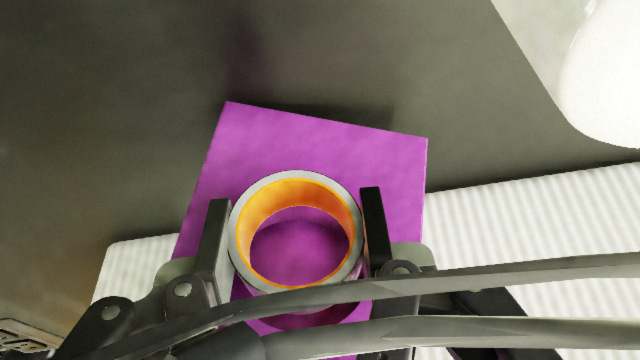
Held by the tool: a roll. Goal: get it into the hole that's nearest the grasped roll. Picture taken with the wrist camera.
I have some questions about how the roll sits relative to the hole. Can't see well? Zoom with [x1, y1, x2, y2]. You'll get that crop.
[190, 100, 450, 360]
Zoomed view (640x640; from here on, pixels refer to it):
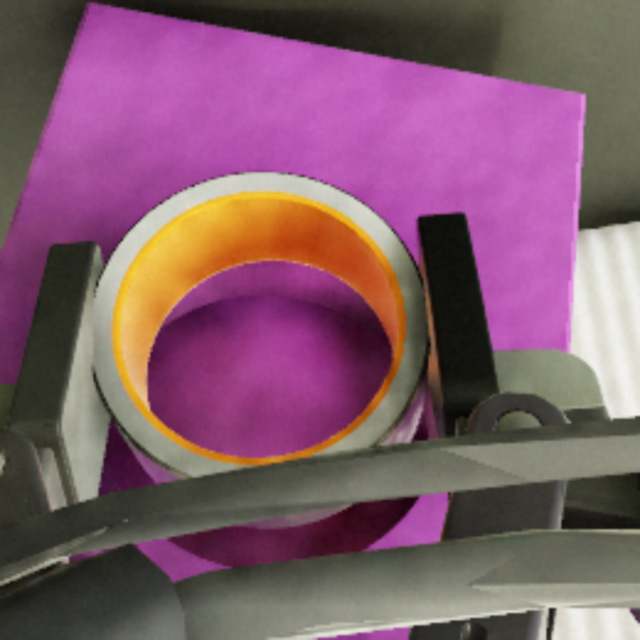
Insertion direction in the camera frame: [-0.09, 0.53, 0.84]
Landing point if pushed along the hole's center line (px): (269, 383)
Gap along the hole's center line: 3.4 mm
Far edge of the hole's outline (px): (294, 255)
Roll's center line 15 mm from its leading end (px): (266, 341)

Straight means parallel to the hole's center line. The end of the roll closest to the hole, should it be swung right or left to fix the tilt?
It should be swung left.

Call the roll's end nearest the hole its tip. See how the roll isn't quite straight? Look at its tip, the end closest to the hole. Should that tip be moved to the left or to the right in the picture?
Left

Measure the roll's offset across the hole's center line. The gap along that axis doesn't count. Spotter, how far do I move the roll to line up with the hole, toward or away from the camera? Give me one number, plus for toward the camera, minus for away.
+3.1 mm
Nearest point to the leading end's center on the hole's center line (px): (273, 394)
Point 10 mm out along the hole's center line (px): (276, 375)

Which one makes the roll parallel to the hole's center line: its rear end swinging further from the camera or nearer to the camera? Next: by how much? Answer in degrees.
Further, 7 degrees
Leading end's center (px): (270, 374)
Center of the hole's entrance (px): (272, 402)
